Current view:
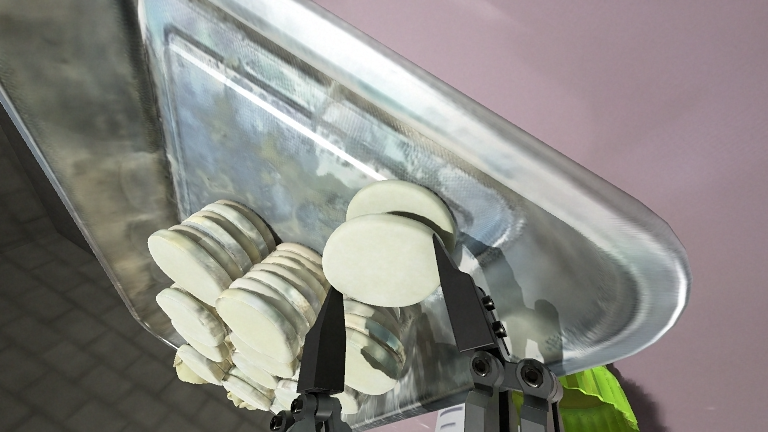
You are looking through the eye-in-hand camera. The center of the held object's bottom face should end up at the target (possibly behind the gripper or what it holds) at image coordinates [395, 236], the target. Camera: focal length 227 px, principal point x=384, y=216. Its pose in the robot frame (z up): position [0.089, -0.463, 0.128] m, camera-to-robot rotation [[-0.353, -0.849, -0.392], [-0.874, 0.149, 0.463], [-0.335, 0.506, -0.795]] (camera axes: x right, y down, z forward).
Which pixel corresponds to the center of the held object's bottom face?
x=384, y=260

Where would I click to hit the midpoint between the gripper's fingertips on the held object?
x=381, y=255

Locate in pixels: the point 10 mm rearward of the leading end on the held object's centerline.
x=383, y=272

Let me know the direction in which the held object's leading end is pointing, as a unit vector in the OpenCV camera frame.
[0.06, -0.55, 0.83]

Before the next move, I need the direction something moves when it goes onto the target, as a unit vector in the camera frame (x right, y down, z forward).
[0.33, -0.51, 0.79]

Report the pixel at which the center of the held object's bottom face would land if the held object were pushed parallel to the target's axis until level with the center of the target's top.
x=391, y=246

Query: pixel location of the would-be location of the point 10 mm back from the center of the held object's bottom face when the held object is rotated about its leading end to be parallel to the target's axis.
x=378, y=271

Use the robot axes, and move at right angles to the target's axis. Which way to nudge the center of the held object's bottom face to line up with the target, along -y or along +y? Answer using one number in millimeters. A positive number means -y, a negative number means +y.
+5

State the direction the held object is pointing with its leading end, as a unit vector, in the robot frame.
[0.12, 0.25, -0.96]

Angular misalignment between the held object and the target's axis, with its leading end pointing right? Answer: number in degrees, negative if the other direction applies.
-15

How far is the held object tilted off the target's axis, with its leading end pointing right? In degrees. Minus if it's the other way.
-15

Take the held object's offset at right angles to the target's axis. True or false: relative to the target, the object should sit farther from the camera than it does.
False

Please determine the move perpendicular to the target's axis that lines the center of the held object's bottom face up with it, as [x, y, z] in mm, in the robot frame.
[7.1, -5.1, 0.0]
